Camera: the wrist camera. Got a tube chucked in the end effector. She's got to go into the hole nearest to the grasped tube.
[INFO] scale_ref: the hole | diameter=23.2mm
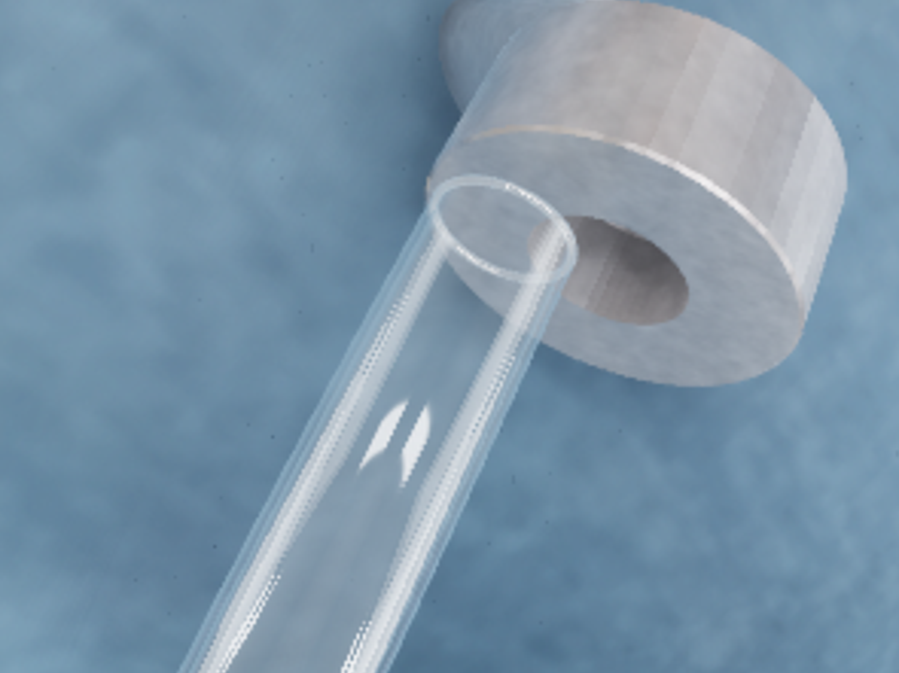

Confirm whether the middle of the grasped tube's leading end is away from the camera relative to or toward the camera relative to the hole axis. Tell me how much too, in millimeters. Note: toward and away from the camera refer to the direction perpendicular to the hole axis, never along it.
Toward, 7 mm

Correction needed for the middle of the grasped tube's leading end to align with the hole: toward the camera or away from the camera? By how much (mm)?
Away, 7 mm

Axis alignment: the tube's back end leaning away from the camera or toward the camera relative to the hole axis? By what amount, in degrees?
Toward, 2°

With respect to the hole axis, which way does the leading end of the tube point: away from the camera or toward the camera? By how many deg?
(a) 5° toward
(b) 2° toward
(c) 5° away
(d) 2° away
d

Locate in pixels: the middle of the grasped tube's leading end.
(504, 227)

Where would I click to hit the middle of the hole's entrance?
(607, 272)

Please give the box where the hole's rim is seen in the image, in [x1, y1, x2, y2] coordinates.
[527, 215, 689, 324]

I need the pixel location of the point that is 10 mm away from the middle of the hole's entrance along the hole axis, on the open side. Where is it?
(580, 331)

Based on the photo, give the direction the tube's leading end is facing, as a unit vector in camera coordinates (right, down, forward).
[0.39, -0.81, 0.44]

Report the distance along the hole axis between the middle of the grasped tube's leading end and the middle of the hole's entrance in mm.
5 mm

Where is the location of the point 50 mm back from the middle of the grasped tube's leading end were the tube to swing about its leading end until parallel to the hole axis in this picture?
(326, 574)

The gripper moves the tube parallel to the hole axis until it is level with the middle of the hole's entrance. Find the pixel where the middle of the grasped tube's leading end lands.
(519, 198)
